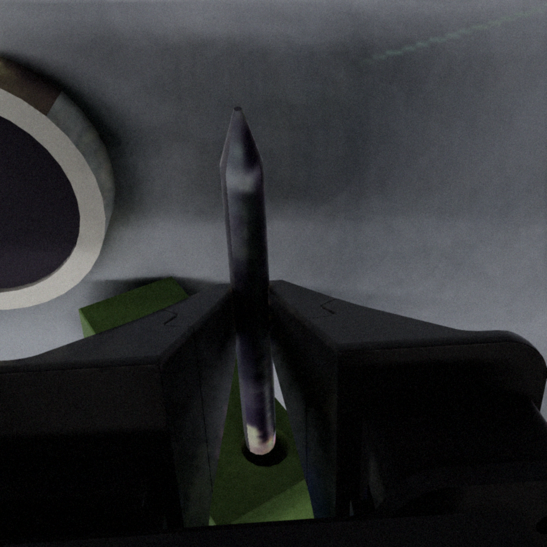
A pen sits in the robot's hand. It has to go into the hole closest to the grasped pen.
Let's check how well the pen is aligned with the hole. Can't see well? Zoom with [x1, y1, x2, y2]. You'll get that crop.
[220, 350, 360, 490]
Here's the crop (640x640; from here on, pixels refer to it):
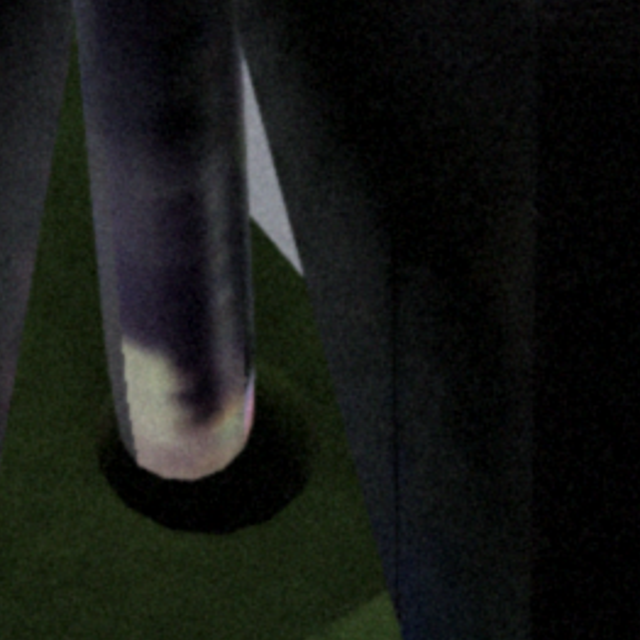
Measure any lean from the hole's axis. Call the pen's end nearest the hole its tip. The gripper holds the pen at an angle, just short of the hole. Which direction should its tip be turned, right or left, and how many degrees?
Left, 3 degrees
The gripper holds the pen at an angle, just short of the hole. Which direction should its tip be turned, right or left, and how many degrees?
Left, 3 degrees
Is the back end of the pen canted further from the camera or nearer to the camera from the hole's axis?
Nearer
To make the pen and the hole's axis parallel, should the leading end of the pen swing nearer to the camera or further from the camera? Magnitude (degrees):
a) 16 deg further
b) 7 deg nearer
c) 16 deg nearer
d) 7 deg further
b
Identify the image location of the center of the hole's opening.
(207, 436)
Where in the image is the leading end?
(185, 427)
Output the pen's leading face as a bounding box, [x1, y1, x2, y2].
[118, 368, 252, 487]
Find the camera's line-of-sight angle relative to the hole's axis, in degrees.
36 deg
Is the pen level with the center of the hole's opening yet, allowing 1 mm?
Yes
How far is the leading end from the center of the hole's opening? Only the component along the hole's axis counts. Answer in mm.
0.6 mm
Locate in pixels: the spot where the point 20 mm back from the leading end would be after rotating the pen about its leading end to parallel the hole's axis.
(194, 243)
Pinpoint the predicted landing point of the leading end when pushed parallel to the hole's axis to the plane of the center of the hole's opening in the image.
(185, 431)
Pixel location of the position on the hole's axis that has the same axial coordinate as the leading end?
(207, 432)
